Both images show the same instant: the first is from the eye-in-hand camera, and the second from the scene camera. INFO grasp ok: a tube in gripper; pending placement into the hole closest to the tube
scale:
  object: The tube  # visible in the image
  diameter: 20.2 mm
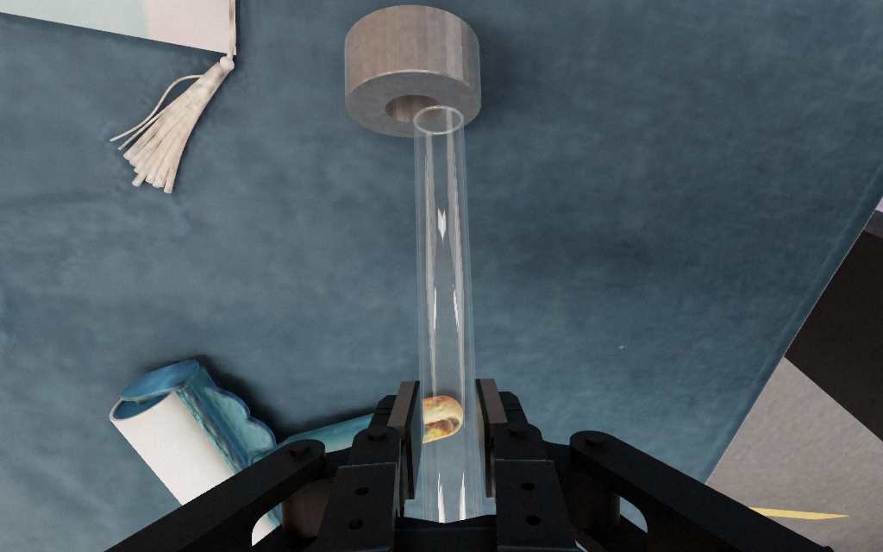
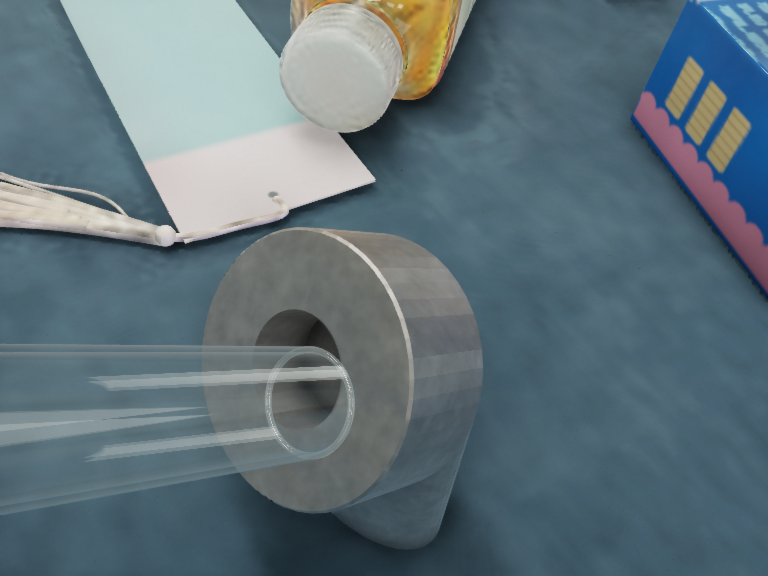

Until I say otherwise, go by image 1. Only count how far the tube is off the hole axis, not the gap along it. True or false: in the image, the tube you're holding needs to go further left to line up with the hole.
True
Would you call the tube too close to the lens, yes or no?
Yes
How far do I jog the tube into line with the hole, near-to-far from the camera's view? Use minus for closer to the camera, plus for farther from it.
+2 mm
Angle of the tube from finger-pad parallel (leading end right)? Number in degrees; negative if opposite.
0.0
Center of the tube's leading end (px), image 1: [438, 119]
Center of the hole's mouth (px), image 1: [414, 109]
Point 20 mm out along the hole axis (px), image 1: [415, 157]
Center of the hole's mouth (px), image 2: [294, 369]
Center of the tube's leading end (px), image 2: [310, 402]
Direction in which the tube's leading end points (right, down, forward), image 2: [0.55, 0.07, 0.84]
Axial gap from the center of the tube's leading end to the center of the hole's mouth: 5 mm
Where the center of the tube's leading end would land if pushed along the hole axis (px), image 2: [329, 398]
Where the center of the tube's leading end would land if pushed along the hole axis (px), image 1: [438, 107]
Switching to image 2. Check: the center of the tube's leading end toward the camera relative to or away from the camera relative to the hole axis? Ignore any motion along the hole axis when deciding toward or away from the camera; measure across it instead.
Toward
